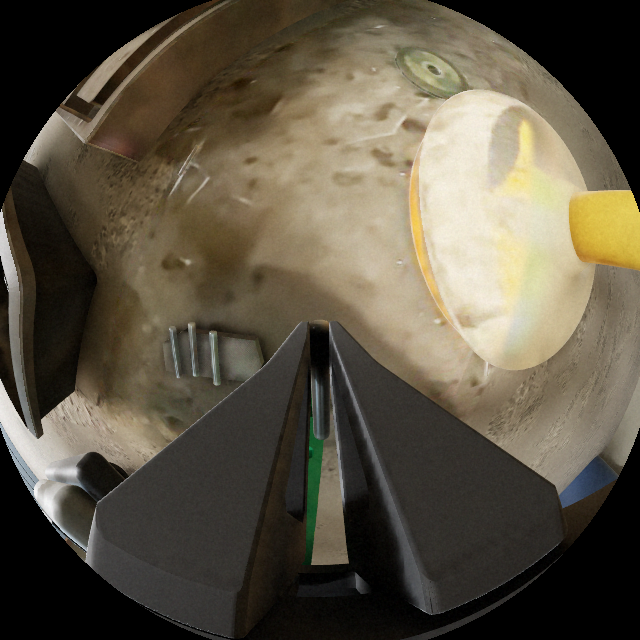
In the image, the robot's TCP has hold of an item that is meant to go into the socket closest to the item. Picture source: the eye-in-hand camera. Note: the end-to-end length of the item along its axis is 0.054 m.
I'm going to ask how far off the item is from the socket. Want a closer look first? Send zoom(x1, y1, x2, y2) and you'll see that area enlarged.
zoom(250, 380, 410, 540)
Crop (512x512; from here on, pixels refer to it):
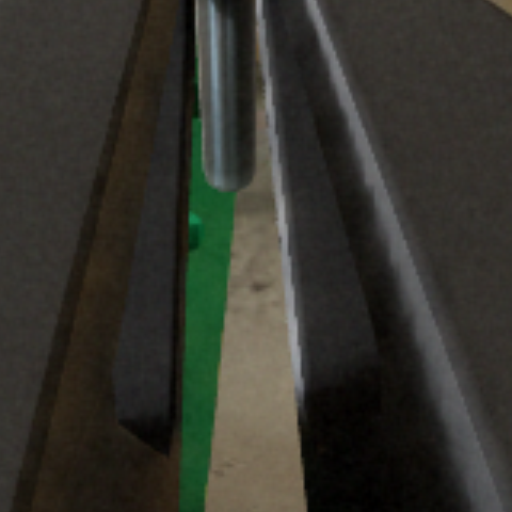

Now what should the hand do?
Tilt the item's back end 6° right, pivoting on its leading end. Shift the item 8.1 mm left and 7.6 mm farther from the camera. Then slide it straight in.

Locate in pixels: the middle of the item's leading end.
[230, 179]

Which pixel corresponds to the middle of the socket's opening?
[171, 230]

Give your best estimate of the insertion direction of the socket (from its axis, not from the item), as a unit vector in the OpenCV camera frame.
[-0.09, 0.96, 0.27]

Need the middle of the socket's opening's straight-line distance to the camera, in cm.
13.0 cm

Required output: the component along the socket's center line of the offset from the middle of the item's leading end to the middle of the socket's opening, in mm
21.0 mm

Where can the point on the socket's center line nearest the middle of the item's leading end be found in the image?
[177, 139]

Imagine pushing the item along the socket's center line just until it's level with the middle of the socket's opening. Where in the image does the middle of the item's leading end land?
[218, 269]
